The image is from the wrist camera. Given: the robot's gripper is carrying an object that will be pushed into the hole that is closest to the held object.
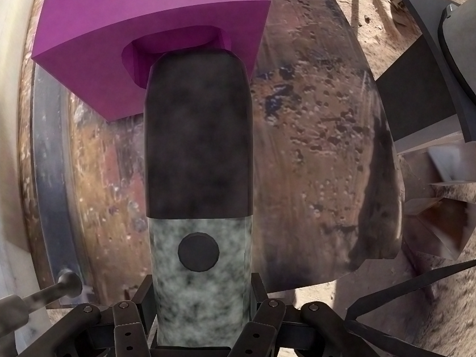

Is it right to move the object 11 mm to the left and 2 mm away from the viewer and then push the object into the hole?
No. Swing the object's rear end 8° to the right and 9° toward the viewer, pivoting on its leading end. Then make that move, and guide it straight in.
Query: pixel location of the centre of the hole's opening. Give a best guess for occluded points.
(178, 62)
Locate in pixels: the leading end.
(198, 64)
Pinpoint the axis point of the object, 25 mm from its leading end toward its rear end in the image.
(199, 103)
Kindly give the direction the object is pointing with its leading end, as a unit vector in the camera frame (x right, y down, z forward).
[-0.01, -0.98, -0.22]
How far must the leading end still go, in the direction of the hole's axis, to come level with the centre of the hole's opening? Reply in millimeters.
6 mm
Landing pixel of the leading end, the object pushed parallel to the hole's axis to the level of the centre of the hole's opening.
(197, 56)
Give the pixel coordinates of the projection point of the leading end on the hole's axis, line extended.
(179, 69)
